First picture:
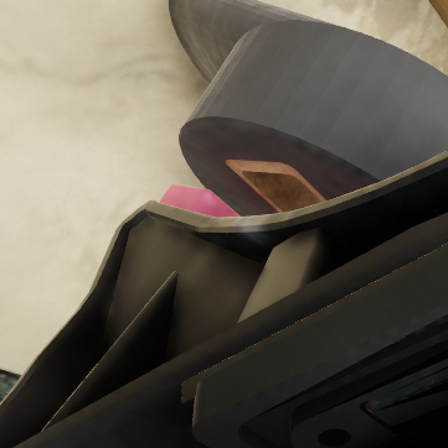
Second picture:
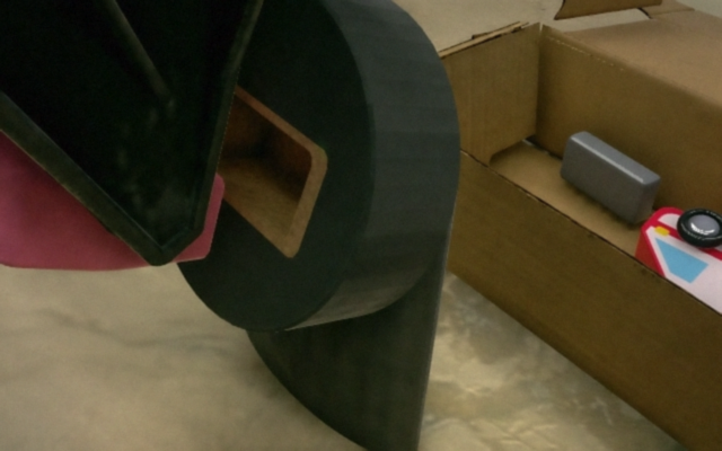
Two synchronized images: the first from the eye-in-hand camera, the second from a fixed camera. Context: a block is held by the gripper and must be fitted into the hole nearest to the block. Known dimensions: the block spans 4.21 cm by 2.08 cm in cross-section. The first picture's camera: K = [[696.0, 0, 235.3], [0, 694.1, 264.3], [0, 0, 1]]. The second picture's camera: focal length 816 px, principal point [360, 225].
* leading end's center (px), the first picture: [246, 233]
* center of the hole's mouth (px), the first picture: [318, 223]
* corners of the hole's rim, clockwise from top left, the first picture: [238, 170], [294, 174], [395, 274], [337, 261]
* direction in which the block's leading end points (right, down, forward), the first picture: [0.54, -0.83, 0.17]
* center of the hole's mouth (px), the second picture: [244, 154]
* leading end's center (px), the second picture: [172, 177]
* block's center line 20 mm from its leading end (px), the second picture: [89, 182]
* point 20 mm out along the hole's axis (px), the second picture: [168, 154]
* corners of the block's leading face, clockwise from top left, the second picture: [137, 101], [229, 179], [209, 260], [123, 176]
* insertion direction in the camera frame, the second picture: [0.70, -0.06, 0.71]
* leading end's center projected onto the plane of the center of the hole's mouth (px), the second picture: [210, 177]
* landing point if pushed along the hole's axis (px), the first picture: [267, 198]

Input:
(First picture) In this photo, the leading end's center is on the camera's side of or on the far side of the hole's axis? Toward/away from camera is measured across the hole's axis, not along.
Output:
far side

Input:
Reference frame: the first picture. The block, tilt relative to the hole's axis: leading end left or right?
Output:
right

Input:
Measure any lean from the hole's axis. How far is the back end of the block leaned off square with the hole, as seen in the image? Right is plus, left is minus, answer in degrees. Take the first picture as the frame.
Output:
-2.0°

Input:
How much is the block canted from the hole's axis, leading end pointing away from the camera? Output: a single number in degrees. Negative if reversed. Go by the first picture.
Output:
-1.6

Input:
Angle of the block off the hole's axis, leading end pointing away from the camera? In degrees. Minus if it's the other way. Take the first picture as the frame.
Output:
-1.6

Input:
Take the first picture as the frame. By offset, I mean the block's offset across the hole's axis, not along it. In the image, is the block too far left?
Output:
Yes

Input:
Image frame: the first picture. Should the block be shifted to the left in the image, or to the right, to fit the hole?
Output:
It should be shifted to the right.

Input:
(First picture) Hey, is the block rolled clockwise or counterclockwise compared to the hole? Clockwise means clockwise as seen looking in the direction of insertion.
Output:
counterclockwise

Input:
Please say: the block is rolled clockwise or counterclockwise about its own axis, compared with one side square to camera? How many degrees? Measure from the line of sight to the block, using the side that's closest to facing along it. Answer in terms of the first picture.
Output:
32.0° clockwise

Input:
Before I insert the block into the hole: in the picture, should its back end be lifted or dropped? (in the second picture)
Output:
Lifted

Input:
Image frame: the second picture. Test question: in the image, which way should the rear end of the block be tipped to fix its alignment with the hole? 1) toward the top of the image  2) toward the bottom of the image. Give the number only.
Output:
1
